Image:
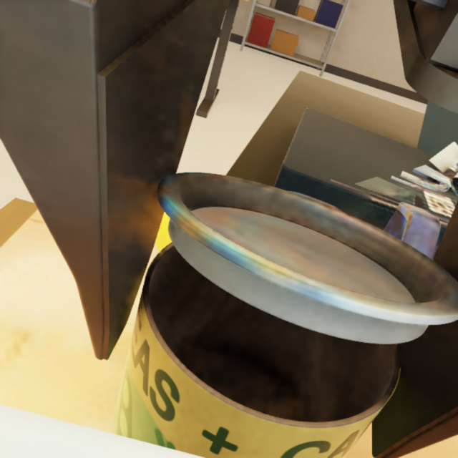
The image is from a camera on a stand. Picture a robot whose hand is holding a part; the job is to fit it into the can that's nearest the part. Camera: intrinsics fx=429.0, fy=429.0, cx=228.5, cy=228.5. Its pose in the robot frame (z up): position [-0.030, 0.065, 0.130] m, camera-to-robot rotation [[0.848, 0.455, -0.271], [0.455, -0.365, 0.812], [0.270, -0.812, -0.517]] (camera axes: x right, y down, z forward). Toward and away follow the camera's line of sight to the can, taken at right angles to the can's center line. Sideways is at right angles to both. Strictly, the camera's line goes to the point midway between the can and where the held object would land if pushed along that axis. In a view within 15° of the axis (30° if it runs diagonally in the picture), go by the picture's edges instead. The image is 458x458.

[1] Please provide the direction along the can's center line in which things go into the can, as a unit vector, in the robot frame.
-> [0.00, 0.00, -1.00]
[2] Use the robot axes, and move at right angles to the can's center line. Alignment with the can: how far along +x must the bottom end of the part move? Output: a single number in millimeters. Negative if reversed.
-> -0.6
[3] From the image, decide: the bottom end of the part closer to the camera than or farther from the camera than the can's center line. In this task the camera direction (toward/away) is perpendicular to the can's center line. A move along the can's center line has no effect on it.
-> Closer
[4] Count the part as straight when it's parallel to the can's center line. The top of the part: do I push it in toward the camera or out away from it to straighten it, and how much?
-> In toward the camera, 13 degrees
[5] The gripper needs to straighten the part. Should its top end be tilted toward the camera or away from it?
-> toward
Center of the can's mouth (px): (274, 304)
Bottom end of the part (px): (294, 262)
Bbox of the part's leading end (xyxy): [167, 209, 426, 345]
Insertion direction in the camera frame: [-0.27, 0.81, 0.52]
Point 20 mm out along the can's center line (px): (303, 240)
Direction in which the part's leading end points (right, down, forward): [-0.31, 0.90, 0.30]
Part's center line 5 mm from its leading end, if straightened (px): (302, 244)
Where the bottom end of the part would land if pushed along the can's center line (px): (272, 311)
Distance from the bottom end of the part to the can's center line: 2.6 mm
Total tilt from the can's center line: 13 degrees
